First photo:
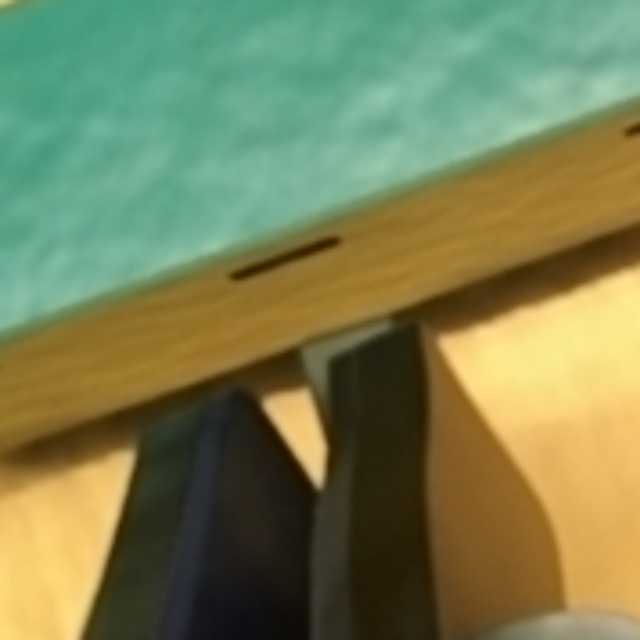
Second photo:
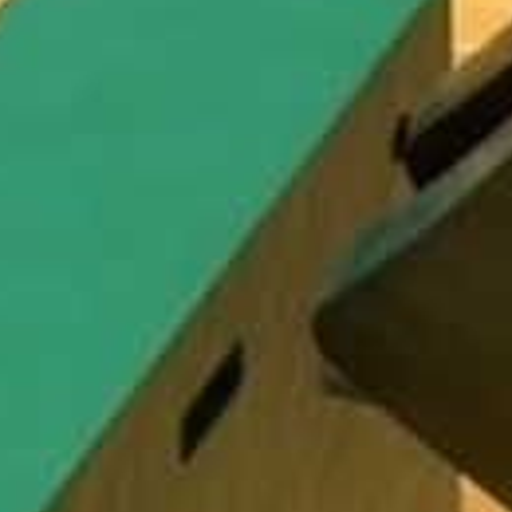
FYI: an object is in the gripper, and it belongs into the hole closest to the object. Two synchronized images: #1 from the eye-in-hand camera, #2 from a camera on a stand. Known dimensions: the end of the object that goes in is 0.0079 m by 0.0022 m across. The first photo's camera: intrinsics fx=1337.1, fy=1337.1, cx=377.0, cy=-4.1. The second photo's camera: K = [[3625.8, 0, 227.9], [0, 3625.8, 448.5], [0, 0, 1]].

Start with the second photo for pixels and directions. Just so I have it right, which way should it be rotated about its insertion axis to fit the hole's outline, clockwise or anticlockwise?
Anticlockwise

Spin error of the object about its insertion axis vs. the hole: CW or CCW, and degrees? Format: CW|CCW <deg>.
CW 5.1

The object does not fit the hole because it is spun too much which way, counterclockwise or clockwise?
clockwise

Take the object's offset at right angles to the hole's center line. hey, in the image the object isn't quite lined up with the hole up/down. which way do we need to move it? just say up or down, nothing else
down

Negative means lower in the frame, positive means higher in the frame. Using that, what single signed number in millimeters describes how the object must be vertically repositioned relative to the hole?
-4.7 mm

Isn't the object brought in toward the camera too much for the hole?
No
